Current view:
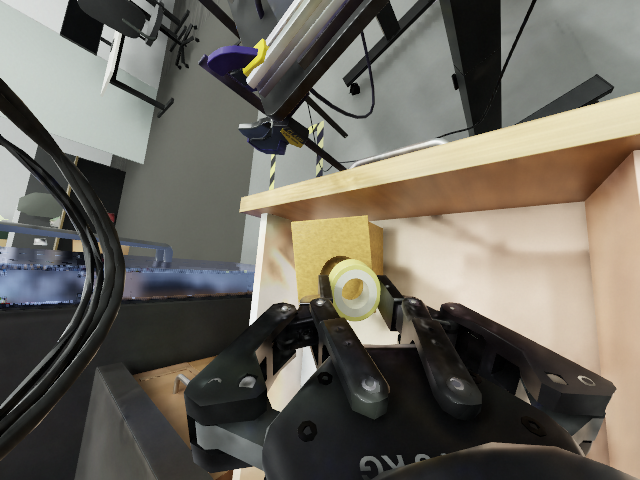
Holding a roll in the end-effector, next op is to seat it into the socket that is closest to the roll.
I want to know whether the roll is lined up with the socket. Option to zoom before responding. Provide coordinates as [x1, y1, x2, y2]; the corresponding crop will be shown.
[280, 200, 400, 320]
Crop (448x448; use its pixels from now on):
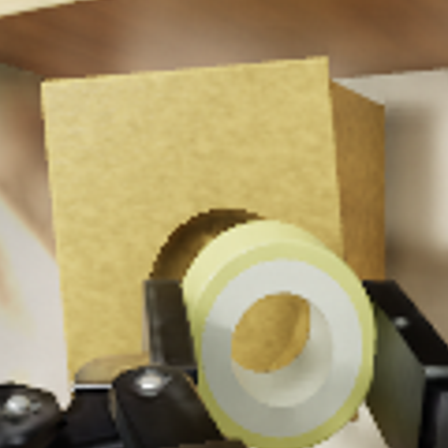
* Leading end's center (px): (264, 320)
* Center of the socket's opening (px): (229, 303)
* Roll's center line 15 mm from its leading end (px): (280, 349)
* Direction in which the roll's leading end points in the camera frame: [-0.06, -0.15, 0.99]
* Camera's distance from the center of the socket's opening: 20.1 cm
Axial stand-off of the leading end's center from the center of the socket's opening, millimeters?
Can't tell exactly from nearly end-on: roughly 11 to 32 mm. A look from the side would help.
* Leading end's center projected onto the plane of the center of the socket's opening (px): (239, 295)
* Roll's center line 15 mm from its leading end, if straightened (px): (281, 337)
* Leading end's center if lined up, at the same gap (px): (252, 328)
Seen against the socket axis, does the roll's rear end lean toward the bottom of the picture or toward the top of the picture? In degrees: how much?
Down, 8°
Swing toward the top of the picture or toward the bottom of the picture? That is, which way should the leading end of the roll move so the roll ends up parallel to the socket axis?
Down
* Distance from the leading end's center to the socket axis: 2.9 mm
